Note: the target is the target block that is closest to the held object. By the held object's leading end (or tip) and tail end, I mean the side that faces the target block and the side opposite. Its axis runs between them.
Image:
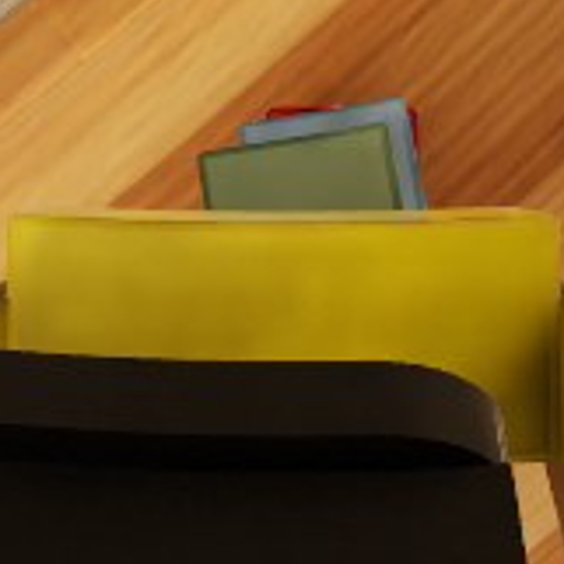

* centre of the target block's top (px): (306, 230)
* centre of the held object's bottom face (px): (280, 319)
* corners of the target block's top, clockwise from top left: (195, 153), (385, 120), (420, 305), (226, 337)
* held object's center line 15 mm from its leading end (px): (282, 334)

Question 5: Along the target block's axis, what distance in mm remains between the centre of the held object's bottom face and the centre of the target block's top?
Hard to tell from nearly end-on: about 12 to 33 mm. A look from the side would help.
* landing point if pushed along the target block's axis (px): (294, 301)

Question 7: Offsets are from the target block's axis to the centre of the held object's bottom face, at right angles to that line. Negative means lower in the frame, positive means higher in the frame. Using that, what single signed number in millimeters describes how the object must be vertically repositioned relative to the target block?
+11 mm

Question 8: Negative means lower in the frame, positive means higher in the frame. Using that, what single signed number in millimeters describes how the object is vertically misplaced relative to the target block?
-11 mm

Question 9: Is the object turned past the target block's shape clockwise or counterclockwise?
clockwise

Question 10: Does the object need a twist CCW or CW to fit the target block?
It needs a 10° twist CCW.

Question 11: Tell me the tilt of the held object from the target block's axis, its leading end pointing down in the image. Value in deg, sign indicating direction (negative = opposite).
-1

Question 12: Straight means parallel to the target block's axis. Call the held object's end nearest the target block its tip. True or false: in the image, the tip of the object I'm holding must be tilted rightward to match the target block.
True

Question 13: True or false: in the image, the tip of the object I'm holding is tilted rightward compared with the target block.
False
